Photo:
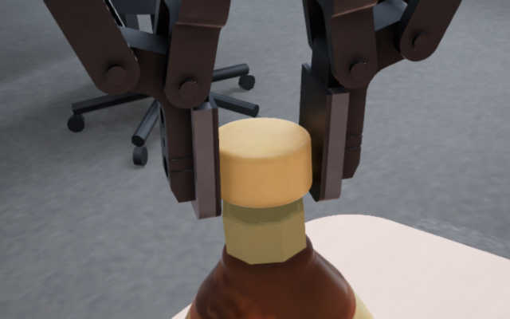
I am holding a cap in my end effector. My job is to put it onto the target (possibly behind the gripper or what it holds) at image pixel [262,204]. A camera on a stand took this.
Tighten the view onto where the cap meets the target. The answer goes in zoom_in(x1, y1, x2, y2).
zoom_in(190, 90, 360, 260)
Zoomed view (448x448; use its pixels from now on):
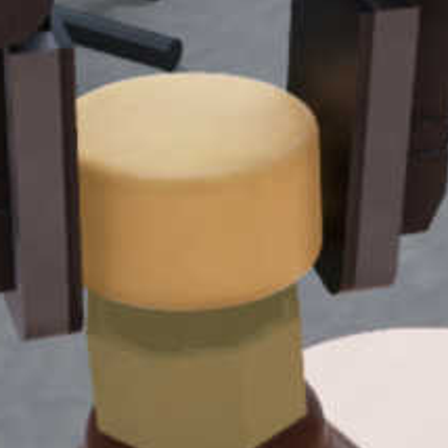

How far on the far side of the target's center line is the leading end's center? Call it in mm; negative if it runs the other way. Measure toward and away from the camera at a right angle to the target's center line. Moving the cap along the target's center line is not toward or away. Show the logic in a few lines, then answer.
Leading end at (188, 249), target at (191, 300)
Gap along the axis ≈ 2.3 mm
Pushed straight on, it lands at (189, 266)
Its miss has a component of 34.0 px farther from the camera
Scale that way ≈ 4.37 px/mm
Offset = 34.0 / 4.37 = 7.8 mm
So: 7.8

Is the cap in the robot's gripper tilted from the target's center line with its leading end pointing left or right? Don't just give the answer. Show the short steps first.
Leading end at (188, 249)
10 mm back along its center line: (186, 171)
If it were straight, that would be at (180, 172)
The difference has a component of 5.4 px right
At about 8.8 px/mm, that's 5.4 / 8.8 = 0.6 mm
Its upper end leans asin(0.6 / 10) = 3° that way, so its leading end points left
So: Left

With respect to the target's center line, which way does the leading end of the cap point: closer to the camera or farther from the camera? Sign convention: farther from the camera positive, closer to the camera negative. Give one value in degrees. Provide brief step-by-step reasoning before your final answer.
If it were straight, the cap would be seen about 61° from end-on
It's seen about 62° from end-on
Its upper end leans 62 - 61 = 1° farther from the camera, so its leading end points closer to the camera
So: -1
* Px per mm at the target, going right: 8.9
